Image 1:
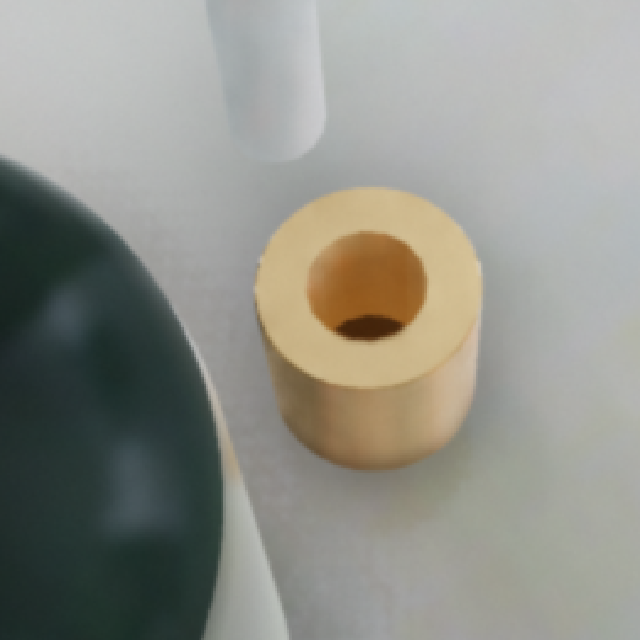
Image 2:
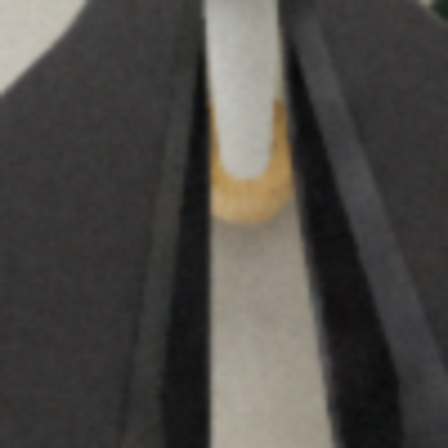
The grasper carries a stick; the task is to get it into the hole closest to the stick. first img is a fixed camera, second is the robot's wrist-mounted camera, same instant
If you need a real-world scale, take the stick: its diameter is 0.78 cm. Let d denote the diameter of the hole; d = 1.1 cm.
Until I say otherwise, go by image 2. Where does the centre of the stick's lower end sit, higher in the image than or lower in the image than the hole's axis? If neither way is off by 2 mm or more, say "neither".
lower

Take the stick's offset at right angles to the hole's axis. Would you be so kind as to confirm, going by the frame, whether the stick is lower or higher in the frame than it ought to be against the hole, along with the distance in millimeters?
Lower, 8 mm

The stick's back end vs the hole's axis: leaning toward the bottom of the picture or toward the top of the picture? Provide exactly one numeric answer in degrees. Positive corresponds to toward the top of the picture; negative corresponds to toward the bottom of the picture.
0
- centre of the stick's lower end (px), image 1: (277, 124)
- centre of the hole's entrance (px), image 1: (366, 285)
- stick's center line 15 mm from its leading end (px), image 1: (264, 35)
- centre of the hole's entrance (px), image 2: (244, 143)
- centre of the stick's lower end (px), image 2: (245, 157)
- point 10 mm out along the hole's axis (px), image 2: (244, 130)
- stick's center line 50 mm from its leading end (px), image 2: (243, 70)
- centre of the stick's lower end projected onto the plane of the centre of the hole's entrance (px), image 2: (244, 187)
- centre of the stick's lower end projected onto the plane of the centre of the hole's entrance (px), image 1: (294, 238)

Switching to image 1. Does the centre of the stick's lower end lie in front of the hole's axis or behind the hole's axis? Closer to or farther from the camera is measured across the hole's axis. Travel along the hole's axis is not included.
behind

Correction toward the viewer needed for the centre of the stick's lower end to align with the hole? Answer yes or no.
yes

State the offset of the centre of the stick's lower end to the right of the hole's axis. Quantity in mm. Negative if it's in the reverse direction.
-6

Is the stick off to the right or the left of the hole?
It's off to the left.
